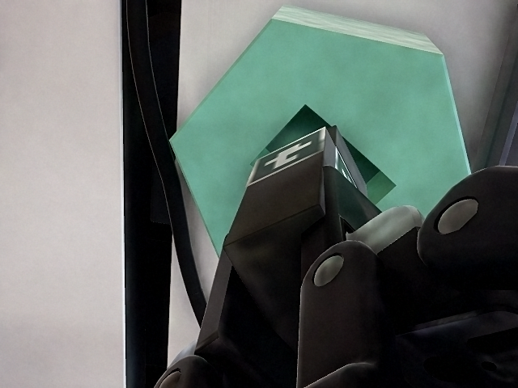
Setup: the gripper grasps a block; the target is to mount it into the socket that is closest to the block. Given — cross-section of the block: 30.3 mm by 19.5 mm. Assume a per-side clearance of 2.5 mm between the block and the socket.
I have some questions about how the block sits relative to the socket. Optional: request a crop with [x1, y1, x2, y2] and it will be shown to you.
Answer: [200, 20, 480, 300]
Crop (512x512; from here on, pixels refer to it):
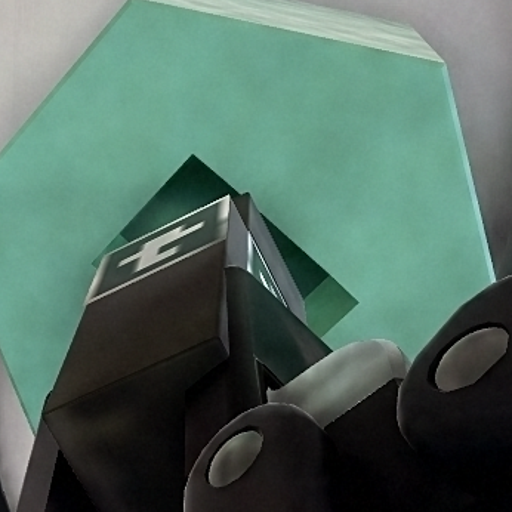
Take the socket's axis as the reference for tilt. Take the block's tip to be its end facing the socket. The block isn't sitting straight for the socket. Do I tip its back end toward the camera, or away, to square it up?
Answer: Away
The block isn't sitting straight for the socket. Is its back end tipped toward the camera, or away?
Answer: Toward
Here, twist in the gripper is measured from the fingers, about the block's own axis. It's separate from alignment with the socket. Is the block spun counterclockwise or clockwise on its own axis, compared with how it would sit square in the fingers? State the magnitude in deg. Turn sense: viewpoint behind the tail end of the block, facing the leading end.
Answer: 14 degrees clockwise
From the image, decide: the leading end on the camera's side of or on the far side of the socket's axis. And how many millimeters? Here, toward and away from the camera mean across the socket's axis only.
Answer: 2.6 mm to the camera's side
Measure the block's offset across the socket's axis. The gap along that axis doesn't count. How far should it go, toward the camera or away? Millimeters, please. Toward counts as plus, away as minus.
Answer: -2.6 mm
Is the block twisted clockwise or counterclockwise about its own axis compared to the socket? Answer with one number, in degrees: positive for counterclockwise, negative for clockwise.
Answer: -21
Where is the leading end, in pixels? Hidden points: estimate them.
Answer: [219, 274]
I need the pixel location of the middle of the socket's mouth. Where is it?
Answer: [223, 283]
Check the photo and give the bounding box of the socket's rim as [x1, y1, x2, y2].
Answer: [89, 152, 360, 401]
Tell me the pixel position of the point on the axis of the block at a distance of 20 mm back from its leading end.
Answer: [215, 322]
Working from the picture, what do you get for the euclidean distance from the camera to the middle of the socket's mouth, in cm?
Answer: 16.8 cm
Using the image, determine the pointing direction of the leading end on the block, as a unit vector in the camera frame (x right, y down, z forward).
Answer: [0.13, -0.37, 0.92]
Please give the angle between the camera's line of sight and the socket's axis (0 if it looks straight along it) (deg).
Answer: 21
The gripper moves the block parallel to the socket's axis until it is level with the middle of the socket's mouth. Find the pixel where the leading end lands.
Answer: [220, 267]
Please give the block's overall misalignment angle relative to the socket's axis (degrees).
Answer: 2
